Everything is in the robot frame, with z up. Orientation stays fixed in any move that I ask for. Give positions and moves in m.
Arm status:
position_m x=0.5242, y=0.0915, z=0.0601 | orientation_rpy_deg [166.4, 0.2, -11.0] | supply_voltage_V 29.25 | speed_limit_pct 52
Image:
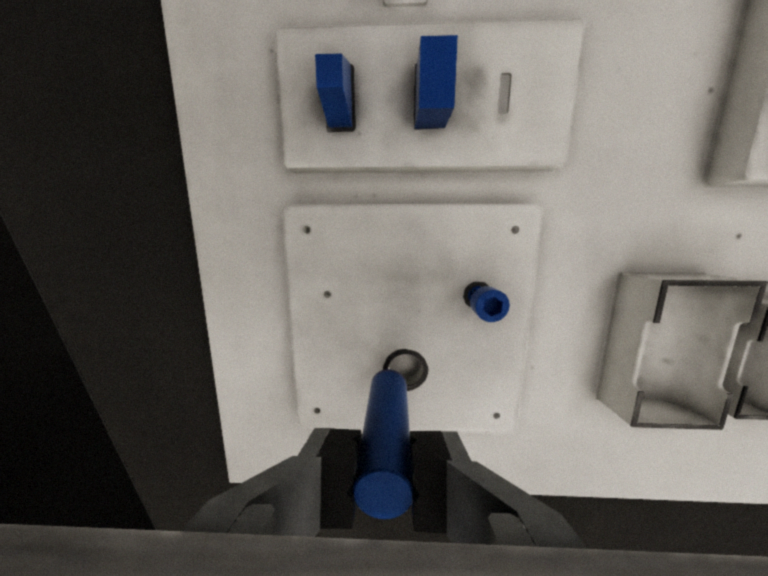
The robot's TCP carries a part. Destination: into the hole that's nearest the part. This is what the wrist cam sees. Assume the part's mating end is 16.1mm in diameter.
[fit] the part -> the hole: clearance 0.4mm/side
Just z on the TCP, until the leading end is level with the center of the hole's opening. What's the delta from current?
x=0.0000, y=0.0000, z=-0.0098

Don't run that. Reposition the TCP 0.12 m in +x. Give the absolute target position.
x=0.6442, y=0.0915, z=0.0601
